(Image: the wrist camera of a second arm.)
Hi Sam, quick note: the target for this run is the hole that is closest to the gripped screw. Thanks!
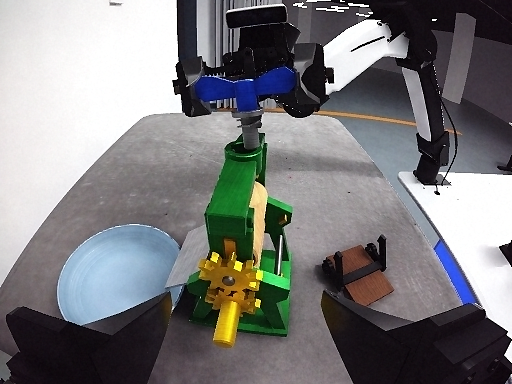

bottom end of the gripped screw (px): [252, 148]
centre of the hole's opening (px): [243, 147]
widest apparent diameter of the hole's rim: 26 px
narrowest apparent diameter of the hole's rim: 11 px
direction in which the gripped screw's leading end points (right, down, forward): [0.11, 0.87, 0.48]
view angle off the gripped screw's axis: 72°
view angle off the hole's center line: 64°
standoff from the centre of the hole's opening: 1 mm
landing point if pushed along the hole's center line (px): [252, 149]
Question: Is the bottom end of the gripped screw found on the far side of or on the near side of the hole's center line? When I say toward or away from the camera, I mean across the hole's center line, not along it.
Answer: near side
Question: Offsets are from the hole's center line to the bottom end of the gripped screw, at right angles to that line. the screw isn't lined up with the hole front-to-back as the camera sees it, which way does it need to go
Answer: back, away from the camera
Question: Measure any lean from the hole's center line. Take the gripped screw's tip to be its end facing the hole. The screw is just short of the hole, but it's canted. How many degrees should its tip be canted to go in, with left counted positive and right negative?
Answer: +8°
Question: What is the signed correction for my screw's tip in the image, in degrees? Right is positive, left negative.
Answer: -8°
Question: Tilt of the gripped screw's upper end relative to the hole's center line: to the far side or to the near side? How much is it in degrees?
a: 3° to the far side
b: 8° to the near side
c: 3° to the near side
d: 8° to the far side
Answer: d
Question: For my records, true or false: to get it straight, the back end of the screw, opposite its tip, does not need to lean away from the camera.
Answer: True
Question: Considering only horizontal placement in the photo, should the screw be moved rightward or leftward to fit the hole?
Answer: It should be moved leftward.
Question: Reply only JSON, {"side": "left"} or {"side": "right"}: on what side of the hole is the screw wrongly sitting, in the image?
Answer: {"side": "right"}
